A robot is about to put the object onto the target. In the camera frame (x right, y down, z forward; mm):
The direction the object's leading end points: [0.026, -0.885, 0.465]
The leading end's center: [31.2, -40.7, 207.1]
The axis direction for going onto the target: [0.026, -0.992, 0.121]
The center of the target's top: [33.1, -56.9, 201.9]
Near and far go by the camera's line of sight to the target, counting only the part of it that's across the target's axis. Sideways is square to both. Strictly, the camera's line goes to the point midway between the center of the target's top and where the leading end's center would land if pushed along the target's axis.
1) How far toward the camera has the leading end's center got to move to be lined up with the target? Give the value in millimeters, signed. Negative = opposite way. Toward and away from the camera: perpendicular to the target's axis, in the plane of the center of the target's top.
6.8

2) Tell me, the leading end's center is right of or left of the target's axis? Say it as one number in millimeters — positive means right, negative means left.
-2.6

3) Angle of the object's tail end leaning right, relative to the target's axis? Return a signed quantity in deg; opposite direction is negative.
3

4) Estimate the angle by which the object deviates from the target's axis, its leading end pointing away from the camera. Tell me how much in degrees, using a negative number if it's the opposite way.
21
